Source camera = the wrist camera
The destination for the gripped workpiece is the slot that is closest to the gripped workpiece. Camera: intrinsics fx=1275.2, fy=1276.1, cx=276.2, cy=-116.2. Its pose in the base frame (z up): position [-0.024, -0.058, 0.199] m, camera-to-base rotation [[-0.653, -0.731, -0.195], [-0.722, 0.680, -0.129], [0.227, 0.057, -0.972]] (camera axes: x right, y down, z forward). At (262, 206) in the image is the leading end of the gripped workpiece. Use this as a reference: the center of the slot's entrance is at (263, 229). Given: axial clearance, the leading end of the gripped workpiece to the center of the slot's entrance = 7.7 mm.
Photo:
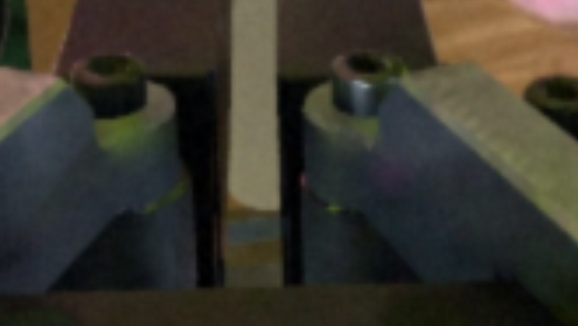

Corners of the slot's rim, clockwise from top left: (222, 224), (299, 214), (304, 234), (225, 244)
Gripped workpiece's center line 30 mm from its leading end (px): (258, 38)
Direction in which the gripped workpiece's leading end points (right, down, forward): [0.02, 0.85, 0.52]
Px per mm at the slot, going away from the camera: 5.4
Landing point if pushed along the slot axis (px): (262, 242)
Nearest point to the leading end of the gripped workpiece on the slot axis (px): (263, 193)
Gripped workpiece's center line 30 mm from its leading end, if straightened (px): (262, 47)

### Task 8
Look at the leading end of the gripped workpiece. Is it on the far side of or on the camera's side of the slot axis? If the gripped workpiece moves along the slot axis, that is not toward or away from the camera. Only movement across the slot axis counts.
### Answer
Camera's side

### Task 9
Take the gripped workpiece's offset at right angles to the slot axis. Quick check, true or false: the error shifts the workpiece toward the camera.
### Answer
True

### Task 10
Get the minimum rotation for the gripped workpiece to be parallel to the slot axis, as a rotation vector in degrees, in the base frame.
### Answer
[-2, -3, 0]

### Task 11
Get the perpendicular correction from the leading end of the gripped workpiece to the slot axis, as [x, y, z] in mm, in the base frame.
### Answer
[0.6, -1.2, -2.0]

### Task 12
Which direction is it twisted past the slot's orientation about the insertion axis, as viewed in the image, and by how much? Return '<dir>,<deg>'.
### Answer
clockwise,19

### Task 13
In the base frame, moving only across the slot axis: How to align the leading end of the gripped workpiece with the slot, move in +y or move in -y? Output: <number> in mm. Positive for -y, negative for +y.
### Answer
+1.2

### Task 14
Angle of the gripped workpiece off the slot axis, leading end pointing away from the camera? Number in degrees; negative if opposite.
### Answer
-3

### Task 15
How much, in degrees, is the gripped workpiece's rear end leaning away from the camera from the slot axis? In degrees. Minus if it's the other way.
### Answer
+3
